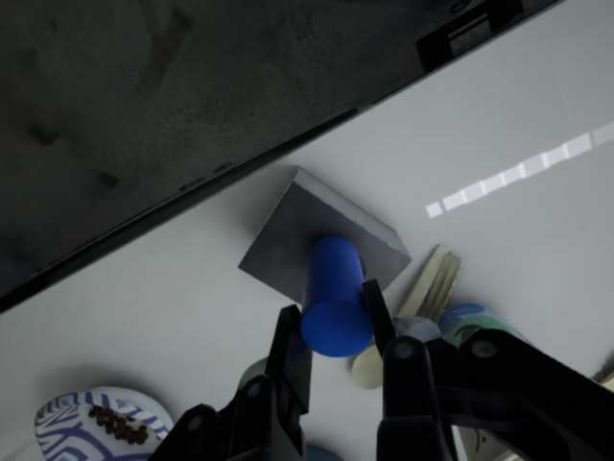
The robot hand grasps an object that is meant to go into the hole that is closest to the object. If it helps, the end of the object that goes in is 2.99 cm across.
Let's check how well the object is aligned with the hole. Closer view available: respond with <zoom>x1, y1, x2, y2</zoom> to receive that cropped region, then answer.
<zoom>260, 160, 420, 320</zoom>
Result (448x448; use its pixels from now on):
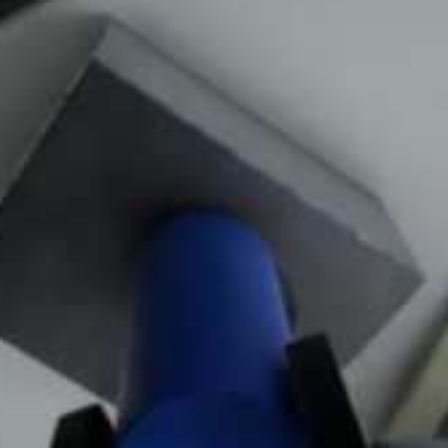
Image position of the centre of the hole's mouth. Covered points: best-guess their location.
(227, 313)
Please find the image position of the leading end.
(203, 277)
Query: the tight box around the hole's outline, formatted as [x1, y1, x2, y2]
[157, 249, 297, 372]
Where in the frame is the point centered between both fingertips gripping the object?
(214, 419)
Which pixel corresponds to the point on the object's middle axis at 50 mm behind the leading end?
(211, 435)
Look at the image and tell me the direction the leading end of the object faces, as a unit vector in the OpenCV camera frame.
[0.06, -0.39, 0.92]
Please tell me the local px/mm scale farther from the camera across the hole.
4.0
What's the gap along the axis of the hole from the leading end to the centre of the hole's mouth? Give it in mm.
3.6 mm
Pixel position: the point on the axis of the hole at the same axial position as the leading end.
(227, 321)
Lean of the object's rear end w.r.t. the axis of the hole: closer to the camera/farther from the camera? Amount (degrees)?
Farther, 1 deg
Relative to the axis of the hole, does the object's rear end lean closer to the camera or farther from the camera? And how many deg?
Farther, 1 deg
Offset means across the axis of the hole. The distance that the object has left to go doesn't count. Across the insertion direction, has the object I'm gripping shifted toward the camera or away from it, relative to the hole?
It has shifted toward the camera.
